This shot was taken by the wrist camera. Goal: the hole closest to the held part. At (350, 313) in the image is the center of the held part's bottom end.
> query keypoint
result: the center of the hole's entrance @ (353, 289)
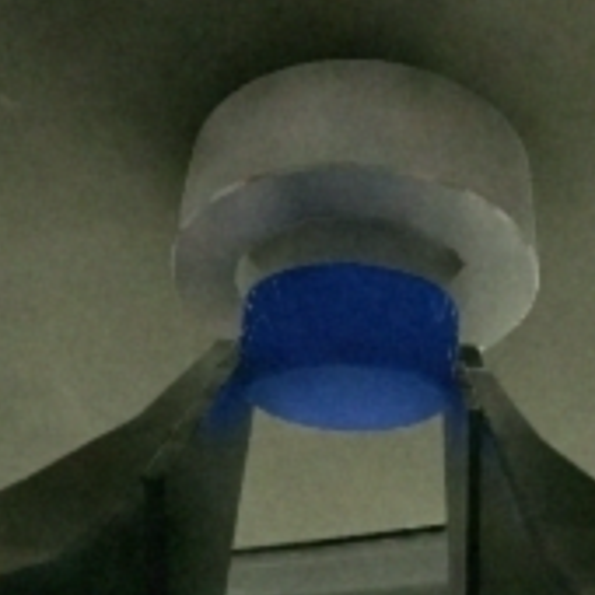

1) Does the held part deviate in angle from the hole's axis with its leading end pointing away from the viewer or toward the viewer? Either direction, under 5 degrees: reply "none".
toward
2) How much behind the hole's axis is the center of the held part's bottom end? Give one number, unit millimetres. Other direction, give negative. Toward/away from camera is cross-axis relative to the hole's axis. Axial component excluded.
-0.5
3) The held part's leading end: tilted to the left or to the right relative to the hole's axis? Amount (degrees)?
left, 0.4 degrees
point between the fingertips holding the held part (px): (351, 335)
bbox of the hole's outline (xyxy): [236, 214, 472, 349]
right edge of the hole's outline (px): (471, 295)
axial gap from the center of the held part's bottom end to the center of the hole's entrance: 4.6 mm
